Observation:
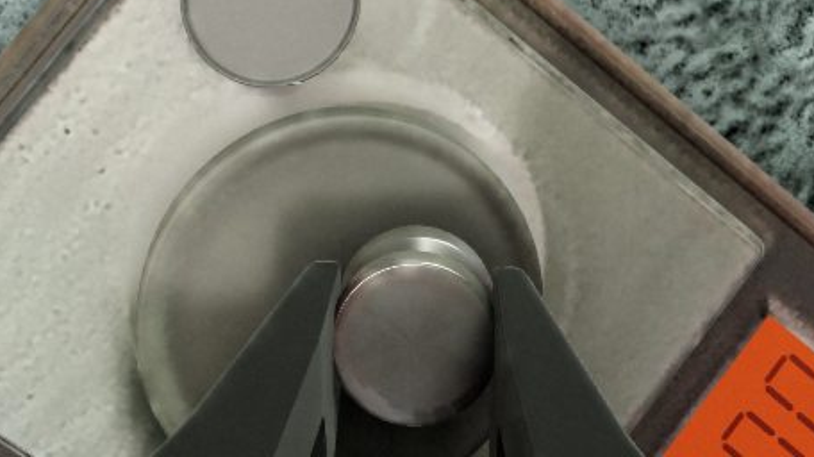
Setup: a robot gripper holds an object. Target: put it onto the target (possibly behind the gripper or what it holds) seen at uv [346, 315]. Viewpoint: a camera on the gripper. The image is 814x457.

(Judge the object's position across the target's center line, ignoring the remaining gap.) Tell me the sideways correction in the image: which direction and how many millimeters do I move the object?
Left, 8 mm

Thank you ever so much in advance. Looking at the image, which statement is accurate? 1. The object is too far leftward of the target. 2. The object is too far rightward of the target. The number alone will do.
2

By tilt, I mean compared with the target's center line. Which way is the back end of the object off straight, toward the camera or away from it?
Toward the camera, by 5°.

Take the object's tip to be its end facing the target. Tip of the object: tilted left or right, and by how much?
Right by 11°

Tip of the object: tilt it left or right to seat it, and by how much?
Left by 11°

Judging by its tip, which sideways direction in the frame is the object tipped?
Right
